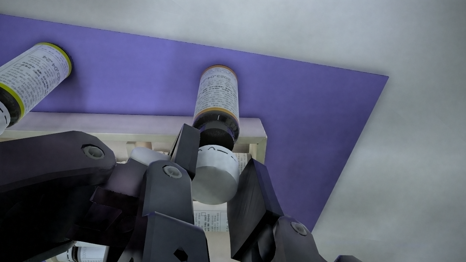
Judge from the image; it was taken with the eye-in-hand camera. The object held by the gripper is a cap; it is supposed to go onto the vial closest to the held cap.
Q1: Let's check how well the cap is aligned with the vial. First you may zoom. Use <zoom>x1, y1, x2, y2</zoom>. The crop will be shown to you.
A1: <zoom>150, 110, 250, 210</zoom>
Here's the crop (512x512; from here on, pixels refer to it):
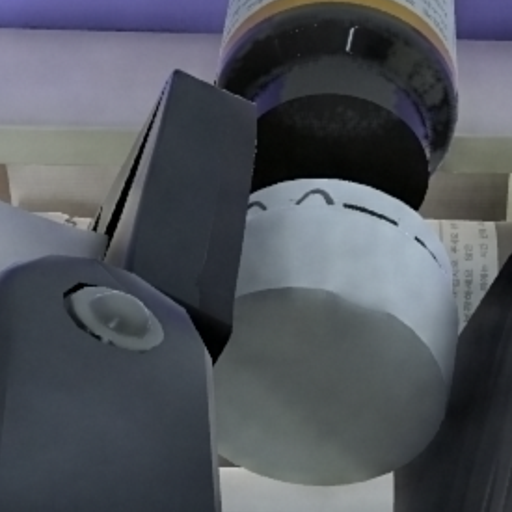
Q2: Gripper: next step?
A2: Swing the cap's back end 4° right, pivoting on its leading end. Move the cap 2 mm away from the camera. Then push it straight on.
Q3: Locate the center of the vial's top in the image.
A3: (331, 175)
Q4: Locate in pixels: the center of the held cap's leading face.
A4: (328, 276)
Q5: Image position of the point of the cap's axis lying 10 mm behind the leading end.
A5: (314, 361)
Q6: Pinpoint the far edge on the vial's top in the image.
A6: (326, 252)
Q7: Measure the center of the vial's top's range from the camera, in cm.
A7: 14.5 cm
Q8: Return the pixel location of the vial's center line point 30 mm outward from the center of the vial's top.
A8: (315, 408)
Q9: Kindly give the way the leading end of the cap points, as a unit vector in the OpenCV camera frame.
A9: [0.06, -0.57, 0.82]
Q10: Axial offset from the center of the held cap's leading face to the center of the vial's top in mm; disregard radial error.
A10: 17 mm
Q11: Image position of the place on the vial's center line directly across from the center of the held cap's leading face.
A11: (323, 297)
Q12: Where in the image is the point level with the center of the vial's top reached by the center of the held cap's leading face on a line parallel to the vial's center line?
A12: (336, 155)
